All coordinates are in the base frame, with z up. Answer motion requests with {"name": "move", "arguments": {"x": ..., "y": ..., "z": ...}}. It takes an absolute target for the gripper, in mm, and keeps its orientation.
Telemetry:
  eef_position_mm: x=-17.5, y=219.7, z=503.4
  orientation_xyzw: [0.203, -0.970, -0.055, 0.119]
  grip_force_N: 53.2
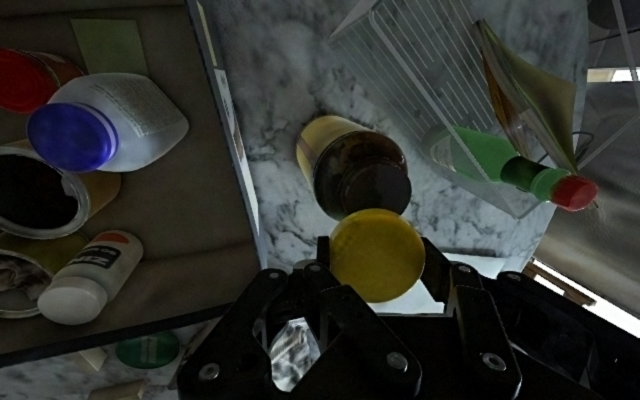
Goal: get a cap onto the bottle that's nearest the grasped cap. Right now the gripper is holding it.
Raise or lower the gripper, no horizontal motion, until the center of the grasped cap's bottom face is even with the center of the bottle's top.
{"name": "move", "arguments": {"x": -17.5, "y": 219.7, "z": 472.9}}
